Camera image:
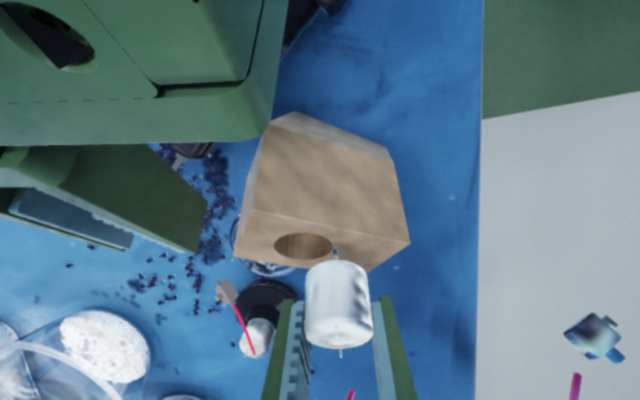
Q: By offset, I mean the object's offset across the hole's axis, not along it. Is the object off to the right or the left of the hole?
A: It's off to the right.

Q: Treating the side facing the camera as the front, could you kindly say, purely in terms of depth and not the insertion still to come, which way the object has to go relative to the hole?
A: Toward the back

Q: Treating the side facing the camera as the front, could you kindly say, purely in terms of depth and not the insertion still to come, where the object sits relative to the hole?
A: In front of it

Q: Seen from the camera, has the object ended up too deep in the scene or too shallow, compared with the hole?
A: Too shallow

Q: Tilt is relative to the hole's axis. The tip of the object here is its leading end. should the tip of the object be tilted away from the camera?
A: no
